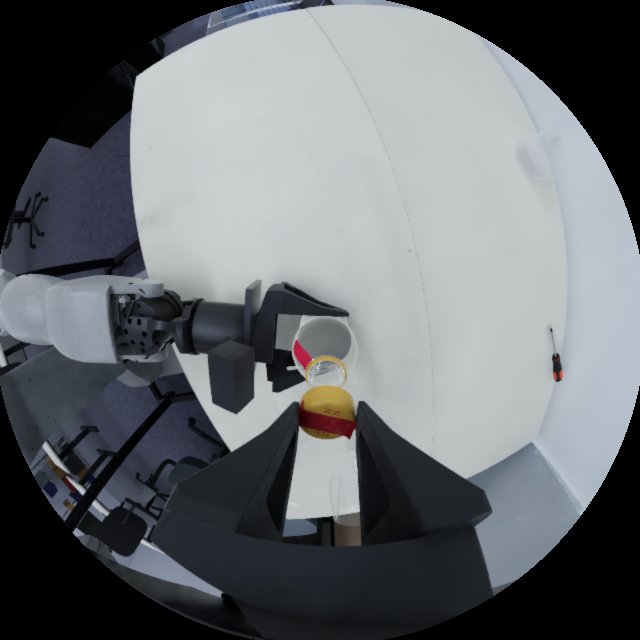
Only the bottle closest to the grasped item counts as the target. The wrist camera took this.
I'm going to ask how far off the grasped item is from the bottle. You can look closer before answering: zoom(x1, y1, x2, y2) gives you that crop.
zoom(270, 320, 420, 470)
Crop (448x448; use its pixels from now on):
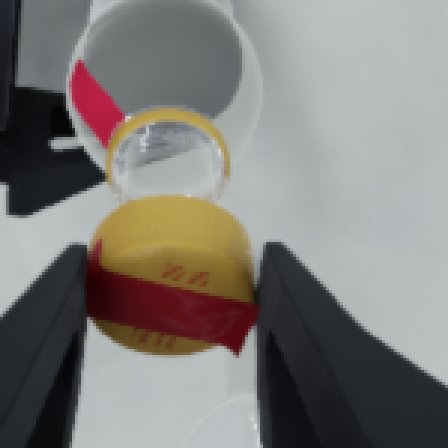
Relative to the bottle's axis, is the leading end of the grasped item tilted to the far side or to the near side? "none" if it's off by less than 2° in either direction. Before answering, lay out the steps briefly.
If it were straight, the grasped item would be seen about 38° from end-on
It's seen about 44° from end-on
Its tail end leans 44 - 38 = 6° to the far side, so its leading end points to the near side
Answer: near side
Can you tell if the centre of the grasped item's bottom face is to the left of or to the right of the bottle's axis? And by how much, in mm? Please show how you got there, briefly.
Leading end at (170, 257), bottle at (169, 197)
Gap along the axis ≈ 33.3 mm
Pushed straight on, it lands at (168, 166)
Its miss has a component of 0.5 px left
Scale that way ≈ 4.4 px/mm
Offset = 0.5 / 4.4 = 0.1 mm
Answer: left, 0.1 mm
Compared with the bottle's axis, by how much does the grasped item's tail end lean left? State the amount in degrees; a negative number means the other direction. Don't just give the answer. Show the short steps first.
Leading end at (170, 257)
10 mm back along its center line: (169, 296)
If it were straight, that would be at (171, 292)
The difference has a component of 1.8 px left
At about 5.91 px/mm, that's 1.8 / 5.91 = 0.3 mm
Its tail end leans asin(0.3 / 10) = 2° that way, so its leading end points right
Answer: 2
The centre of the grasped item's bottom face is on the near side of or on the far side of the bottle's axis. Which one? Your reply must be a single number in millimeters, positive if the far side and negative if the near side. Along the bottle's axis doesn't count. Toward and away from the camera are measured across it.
-8.4
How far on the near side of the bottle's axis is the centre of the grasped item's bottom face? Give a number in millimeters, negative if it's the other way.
8.4
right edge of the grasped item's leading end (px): (252, 255)
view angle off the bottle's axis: 33°
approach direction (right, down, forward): [0.01, -0.28, 0.96]
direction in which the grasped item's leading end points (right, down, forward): [0.04, -0.37, 0.93]
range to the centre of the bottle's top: 15.7 cm
